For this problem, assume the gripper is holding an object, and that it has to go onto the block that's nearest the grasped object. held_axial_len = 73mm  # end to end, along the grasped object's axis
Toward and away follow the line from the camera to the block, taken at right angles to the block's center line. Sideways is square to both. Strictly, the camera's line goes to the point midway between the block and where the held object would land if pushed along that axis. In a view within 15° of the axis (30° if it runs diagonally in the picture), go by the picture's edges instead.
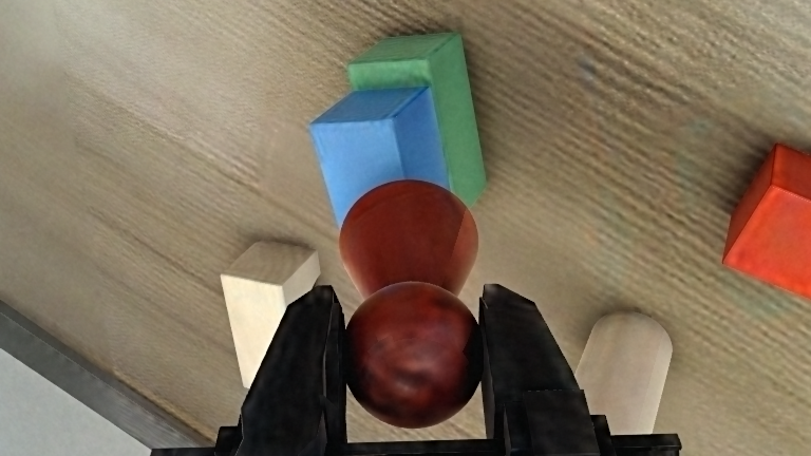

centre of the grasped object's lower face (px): (408, 242)
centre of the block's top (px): (371, 211)
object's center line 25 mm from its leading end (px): (410, 285)
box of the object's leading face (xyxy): [339, 177, 478, 302]
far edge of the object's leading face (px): (371, 292)
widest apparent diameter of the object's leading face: 139 px
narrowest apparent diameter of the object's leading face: 124 px
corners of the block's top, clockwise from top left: (306, 123), (391, 118), (432, 295), (353, 291)
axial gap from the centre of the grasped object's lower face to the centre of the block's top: 12.5 mm
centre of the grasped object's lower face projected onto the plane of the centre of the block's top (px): (425, 221)

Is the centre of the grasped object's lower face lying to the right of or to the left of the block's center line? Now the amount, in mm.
right, 14.1 mm

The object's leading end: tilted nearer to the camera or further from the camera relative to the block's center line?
further

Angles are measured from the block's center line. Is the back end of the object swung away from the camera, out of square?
No

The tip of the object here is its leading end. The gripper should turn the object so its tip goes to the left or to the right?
So the tip goes to the right.

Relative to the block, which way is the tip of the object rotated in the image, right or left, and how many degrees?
Left, 16 degrees

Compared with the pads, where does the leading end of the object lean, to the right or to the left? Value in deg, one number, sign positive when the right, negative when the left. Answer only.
0

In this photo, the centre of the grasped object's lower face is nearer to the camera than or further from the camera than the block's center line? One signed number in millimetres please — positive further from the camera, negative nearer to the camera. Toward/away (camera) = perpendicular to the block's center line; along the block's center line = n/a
-11.0

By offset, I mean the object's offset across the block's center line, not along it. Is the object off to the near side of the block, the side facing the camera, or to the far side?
near
